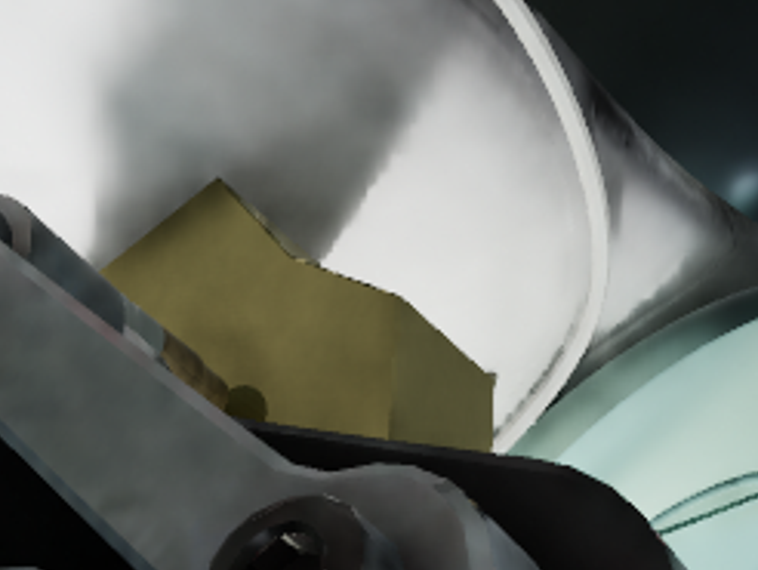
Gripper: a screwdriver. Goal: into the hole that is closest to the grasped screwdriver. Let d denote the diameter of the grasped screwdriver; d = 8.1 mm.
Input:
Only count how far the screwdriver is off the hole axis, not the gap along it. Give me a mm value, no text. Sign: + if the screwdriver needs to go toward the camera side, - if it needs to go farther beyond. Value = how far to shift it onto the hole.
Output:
3.3
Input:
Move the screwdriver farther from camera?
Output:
No
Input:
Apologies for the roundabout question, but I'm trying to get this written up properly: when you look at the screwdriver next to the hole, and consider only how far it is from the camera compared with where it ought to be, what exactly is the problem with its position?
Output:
It's too far from the camera
